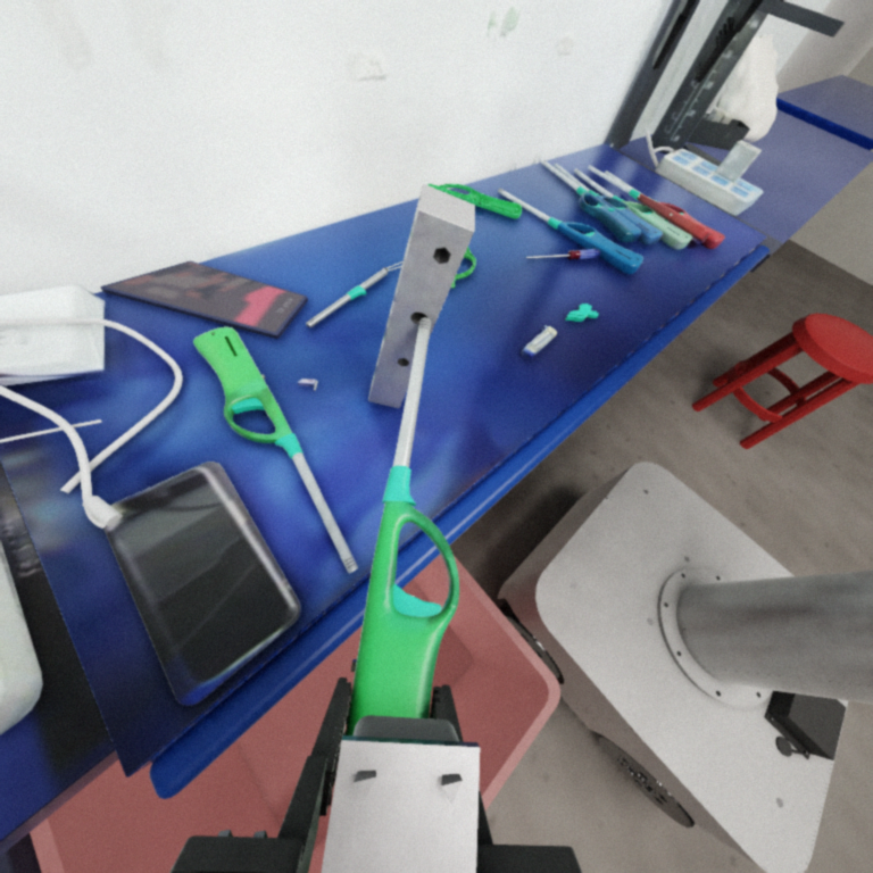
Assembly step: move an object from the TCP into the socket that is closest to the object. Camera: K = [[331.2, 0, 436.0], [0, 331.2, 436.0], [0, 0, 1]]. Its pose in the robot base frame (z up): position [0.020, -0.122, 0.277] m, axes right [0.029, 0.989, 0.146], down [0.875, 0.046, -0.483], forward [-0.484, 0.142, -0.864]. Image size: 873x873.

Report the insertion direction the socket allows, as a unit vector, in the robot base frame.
[-1.00, 0.10, 0.00]
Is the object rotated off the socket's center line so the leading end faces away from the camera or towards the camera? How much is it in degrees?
5 degrees towards
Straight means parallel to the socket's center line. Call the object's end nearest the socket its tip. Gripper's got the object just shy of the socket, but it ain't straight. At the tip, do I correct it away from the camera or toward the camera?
Away
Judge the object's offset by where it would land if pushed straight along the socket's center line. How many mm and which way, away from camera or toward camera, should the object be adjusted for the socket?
1.7 mm away from the camera.
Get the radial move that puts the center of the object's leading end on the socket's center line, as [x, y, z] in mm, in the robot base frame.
[-0.4, -4.6, -1.8]
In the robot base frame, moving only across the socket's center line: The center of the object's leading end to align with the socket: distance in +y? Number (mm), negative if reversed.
-4.6
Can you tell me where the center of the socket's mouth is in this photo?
[419, 318]
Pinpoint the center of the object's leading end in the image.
[425, 320]
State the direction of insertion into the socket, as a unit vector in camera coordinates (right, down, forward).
[0.07, -0.87, 0.50]
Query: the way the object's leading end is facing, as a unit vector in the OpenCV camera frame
[0.09, -0.91, 0.42]
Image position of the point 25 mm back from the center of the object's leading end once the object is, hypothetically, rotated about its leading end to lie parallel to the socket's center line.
[422, 346]
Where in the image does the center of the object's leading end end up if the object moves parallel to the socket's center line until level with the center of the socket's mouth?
[426, 317]
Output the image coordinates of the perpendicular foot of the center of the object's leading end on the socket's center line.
[418, 321]
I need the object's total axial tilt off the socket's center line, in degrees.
5
